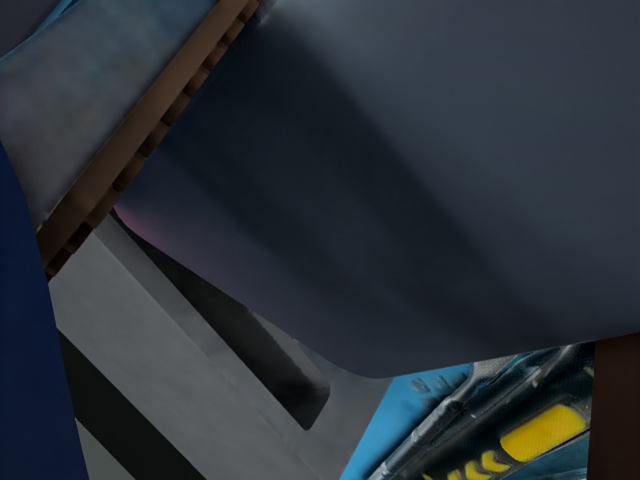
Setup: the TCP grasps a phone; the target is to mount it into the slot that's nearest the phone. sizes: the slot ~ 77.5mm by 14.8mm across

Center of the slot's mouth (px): (222, 297)
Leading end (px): (249, 286)
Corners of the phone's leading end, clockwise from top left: (144, 191), (361, 339), (345, 374), (120, 226)
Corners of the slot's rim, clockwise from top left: (86, 188), (130, 151), (334, 388), (307, 433)
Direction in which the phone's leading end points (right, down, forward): [-0.48, 0.27, 0.83]
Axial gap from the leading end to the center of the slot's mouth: 7.1 mm
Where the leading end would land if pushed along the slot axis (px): (231, 293)
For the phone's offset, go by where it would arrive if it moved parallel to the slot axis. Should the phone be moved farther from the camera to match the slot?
No
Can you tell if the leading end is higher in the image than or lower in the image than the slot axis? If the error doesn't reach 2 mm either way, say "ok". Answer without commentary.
ok
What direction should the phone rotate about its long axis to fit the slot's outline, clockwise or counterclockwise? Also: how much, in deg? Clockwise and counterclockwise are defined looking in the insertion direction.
Clockwise, 12°
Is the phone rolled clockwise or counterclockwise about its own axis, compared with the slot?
Counterclockwise
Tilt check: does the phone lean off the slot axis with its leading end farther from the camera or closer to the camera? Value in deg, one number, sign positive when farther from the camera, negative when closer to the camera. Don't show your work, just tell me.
11
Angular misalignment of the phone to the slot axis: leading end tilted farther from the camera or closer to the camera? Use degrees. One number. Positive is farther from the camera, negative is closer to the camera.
11
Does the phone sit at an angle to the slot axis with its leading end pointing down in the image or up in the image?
Down
